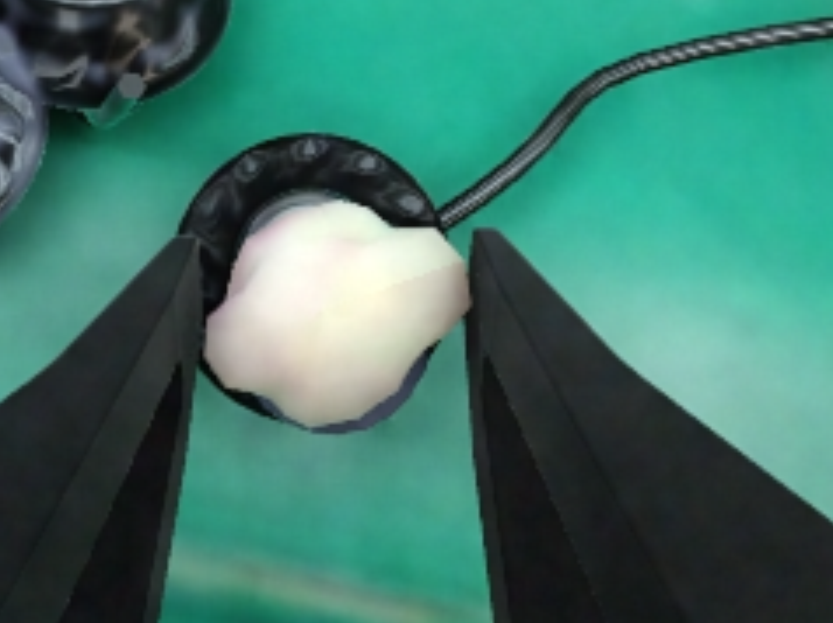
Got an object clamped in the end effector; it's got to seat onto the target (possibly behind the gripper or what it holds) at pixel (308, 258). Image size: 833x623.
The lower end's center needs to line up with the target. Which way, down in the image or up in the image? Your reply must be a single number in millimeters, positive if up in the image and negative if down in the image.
+9
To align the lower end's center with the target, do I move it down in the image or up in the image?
Up
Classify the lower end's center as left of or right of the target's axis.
Right
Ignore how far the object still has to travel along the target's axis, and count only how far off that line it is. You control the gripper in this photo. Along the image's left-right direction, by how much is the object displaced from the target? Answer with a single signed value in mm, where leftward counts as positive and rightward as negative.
-3 mm
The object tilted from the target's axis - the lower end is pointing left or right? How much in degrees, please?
Right, 0.2°
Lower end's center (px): (332, 328)
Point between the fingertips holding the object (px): (333, 269)
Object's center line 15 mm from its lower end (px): (331, 317)
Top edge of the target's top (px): (308, 188)
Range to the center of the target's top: 12.6 cm
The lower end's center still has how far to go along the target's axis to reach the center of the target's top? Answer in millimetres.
Hard to tell from nearly end-on: about 0 to 13 mm. A side view would help.
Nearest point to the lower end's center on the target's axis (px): (308, 257)
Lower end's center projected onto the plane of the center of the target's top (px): (332, 328)
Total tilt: 0.5°
